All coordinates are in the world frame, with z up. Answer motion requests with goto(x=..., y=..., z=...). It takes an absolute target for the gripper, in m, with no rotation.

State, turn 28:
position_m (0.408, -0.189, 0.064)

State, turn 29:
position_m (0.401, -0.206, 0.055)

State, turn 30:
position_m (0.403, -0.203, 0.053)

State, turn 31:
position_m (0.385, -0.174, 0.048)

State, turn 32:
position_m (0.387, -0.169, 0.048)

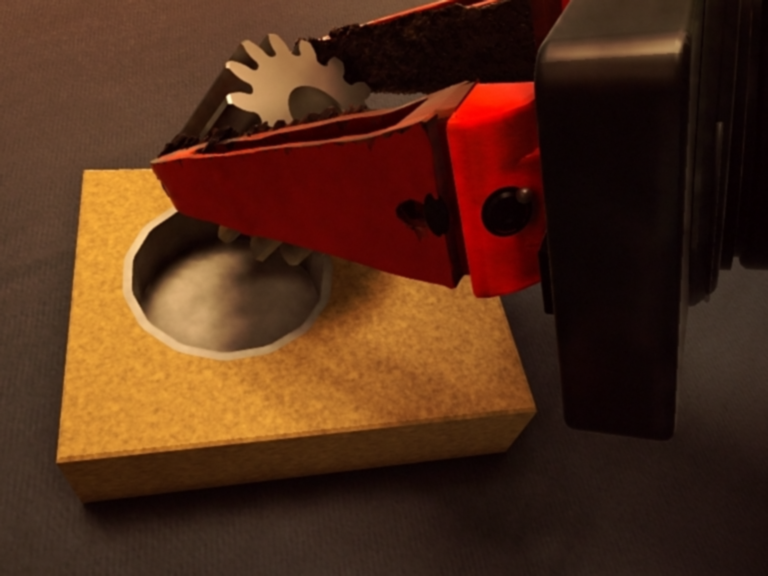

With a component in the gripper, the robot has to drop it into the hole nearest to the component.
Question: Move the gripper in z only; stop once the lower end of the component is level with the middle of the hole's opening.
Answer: goto(x=0.387, y=-0.169, z=0.035)

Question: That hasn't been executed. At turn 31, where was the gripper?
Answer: (0.385, -0.174, 0.048)
